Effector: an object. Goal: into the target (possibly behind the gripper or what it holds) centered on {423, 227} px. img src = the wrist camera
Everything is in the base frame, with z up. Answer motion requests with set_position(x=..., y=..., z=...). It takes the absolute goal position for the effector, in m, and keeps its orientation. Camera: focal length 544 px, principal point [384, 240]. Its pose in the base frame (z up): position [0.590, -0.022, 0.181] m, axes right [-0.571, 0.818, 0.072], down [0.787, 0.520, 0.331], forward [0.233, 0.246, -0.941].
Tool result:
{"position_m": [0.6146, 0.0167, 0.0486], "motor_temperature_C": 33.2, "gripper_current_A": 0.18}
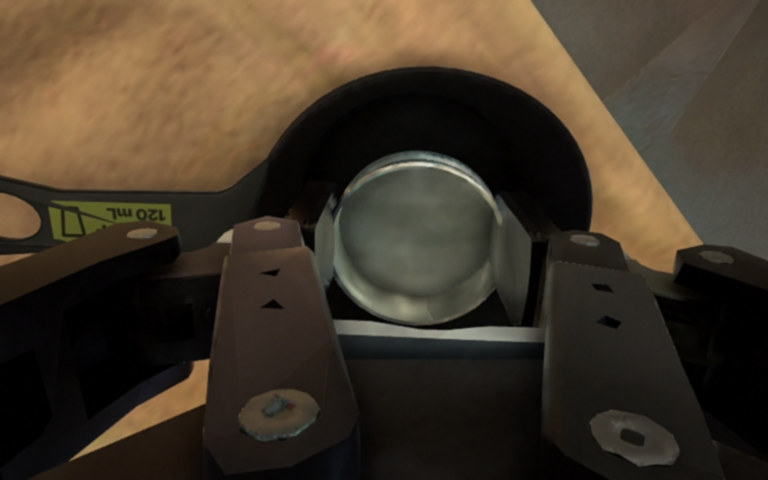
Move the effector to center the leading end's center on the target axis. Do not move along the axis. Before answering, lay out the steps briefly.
Now at [0.6146, 0.0167, 0.0486]
Move by [-0.0001, 0.0027, 0.0000]
x: 0.6146 - 0.0001 = 0.6145
y: 0.0167 + 0.0027 = 0.0194
z: 0.0486 + 0.0000 = 0.0486
Answer: set_position(x=0.6145, y=0.0194, z=0.0486)
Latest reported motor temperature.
33.2 C
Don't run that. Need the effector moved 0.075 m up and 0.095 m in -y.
set_position(x=0.6146, y=-0.0783, z=0.1236)
